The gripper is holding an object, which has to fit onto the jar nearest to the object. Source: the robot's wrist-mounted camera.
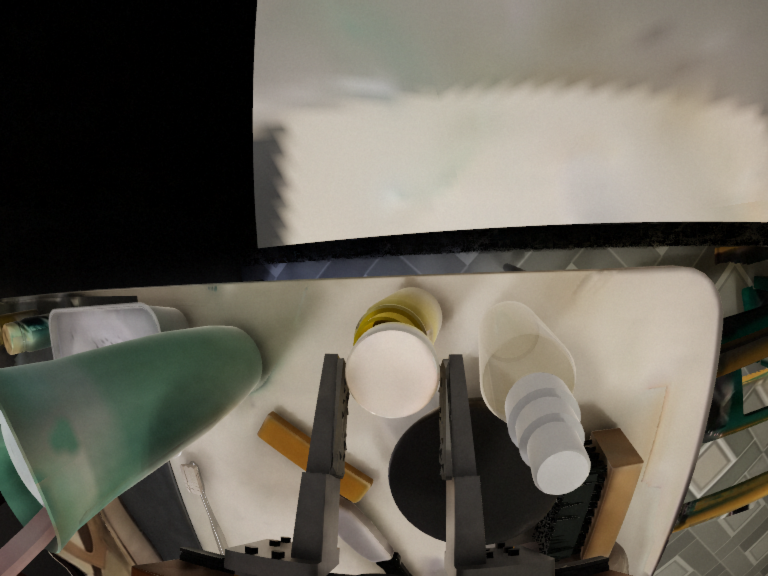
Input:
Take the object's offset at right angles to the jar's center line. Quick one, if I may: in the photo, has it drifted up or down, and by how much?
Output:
Down, 1.5 mm
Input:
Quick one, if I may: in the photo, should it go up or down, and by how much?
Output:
Up, 1.5 mm
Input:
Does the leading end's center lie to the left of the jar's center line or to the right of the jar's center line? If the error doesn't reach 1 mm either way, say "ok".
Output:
Right
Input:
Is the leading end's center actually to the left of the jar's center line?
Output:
No
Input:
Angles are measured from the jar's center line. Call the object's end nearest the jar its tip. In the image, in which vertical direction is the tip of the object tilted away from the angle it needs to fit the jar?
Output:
Down
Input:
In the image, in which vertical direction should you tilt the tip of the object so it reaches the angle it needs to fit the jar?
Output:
Up
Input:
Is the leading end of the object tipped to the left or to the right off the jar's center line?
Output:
Left
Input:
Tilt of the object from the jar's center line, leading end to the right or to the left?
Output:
Left
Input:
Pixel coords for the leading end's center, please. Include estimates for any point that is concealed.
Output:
x=394, y=365
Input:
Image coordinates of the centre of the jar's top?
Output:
x=384, y=348
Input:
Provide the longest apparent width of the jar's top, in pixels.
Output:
65 px
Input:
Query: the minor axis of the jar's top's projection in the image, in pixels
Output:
61 px
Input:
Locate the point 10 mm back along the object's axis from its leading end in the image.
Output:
x=392, y=372
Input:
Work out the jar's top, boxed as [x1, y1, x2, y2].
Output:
[353, 316, 416, 378]
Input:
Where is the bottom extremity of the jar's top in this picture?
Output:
x=384, y=379
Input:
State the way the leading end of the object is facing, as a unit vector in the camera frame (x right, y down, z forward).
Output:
[0.07, -0.02, 1.00]
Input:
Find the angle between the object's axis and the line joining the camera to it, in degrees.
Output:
13°
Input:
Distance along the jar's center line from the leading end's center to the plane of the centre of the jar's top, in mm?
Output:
16.1 mm
